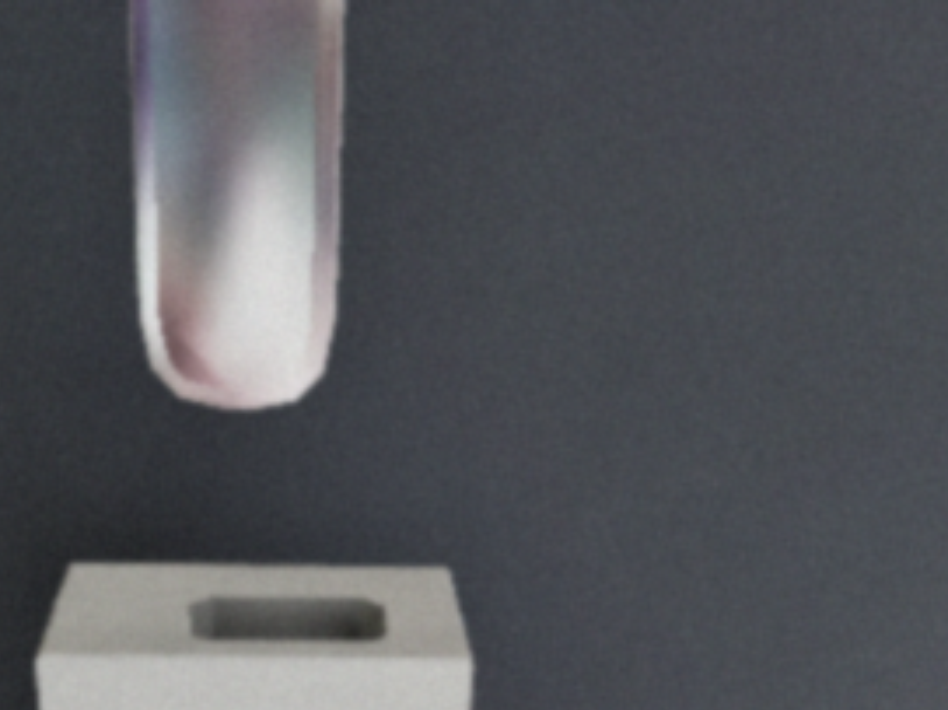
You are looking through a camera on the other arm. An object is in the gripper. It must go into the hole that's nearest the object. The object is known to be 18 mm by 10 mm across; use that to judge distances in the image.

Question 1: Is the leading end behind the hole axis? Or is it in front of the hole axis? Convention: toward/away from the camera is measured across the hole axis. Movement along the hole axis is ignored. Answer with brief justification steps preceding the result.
Leading end at (239, 402), hole at (286, 618)
Gap along the axis ≈ 22.8 mm
Pushed straight in, it lands at (241, 628)
Its miss has a component of 10.8 px toward the viewer
Scale that way ≈ 3.35 px/mm
Offset = 10.8 / 3.35 = 3.2 mm
Final answer: in front
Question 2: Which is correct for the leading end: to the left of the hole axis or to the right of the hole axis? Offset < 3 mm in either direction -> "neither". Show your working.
Leading end at (239, 402), hole at (286, 618)
Gap along the axis ≈ 22.8 mm
Pushed straight in, it lands at (241, 628)
Its miss has a component of 45.0 px to the left
Scale that way ≈ 9.46 px/mm
Offset = 45.0 / 9.46 = 4.8 mm
Final answer: left
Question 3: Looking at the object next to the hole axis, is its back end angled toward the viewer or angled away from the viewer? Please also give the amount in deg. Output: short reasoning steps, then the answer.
If it were straight, the object would be seen about 77° from end-on
It's seen about 78° from end-on
Its back end leans 78 - 77 = 1° away from the viewer, so its leading end points toward the viewer
Final answer: away, 1°
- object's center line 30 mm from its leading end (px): (238, 40)
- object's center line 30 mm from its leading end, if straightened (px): (235, 40)
